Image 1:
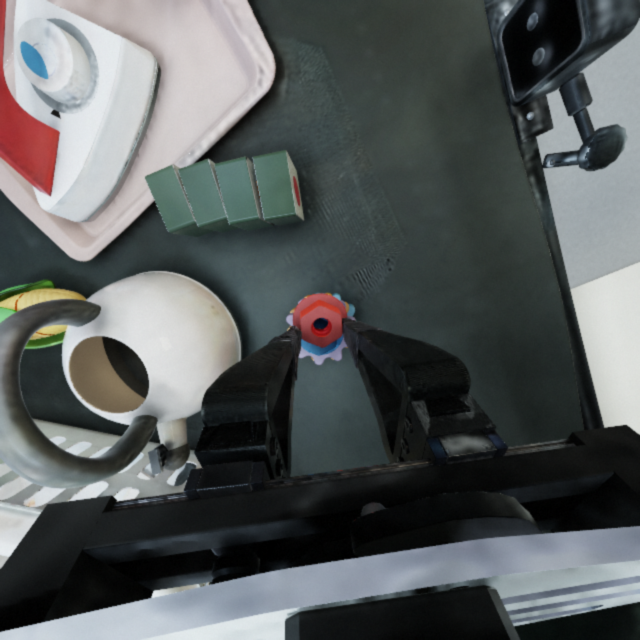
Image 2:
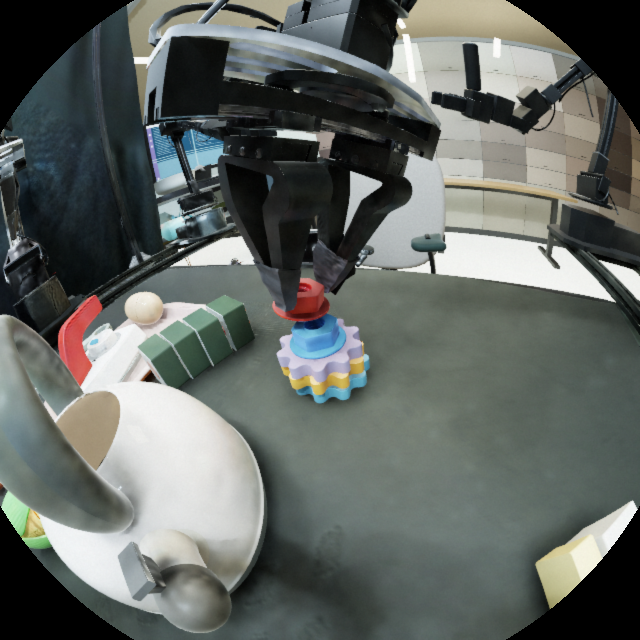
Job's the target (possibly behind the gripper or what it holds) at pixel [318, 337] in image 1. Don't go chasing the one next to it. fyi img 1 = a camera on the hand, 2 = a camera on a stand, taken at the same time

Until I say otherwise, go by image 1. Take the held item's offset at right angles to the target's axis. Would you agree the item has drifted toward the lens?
Yes
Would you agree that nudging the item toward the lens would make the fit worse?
Yes
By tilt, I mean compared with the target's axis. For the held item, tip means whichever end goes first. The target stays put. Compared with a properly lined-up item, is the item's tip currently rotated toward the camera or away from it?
The tip is rotated 6° toward the camera.
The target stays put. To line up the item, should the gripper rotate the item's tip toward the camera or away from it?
Rotate the tip 6° away from the camera.
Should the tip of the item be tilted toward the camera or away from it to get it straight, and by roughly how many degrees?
Away from the camera, 6°
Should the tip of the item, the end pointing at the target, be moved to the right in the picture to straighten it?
Yes
